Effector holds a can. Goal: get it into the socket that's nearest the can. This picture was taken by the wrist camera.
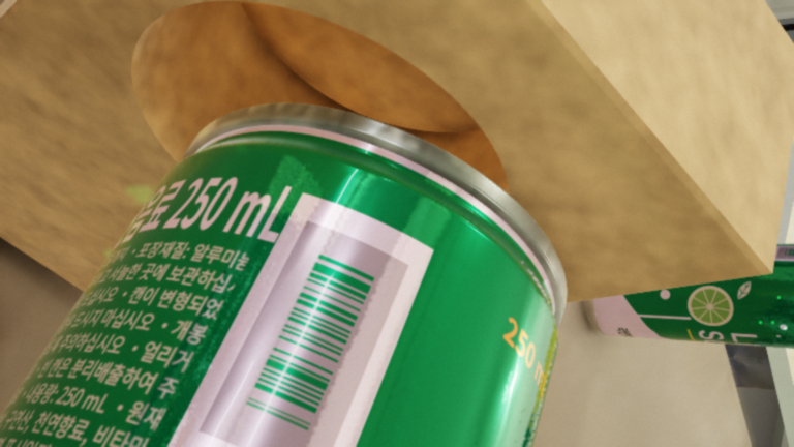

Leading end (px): [371, 243]
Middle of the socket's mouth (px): [315, 157]
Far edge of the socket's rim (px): [283, 240]
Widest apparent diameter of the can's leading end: 406 px
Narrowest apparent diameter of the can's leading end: 204 px
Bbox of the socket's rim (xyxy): [131, 0, 508, 271]
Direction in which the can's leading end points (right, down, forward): [0.35, -0.78, 0.52]
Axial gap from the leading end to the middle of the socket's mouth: 11.5 mm
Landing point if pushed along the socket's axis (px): [401, 174]
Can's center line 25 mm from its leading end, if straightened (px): [292, 423]

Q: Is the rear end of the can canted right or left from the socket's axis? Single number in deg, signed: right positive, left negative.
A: -1

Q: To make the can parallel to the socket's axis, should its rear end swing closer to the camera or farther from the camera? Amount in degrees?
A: Farther, 1 degree

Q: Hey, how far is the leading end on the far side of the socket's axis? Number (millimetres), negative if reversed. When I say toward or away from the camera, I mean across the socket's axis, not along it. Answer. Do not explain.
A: -5.5

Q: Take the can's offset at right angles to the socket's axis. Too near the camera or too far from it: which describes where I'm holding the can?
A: Too near the camera.
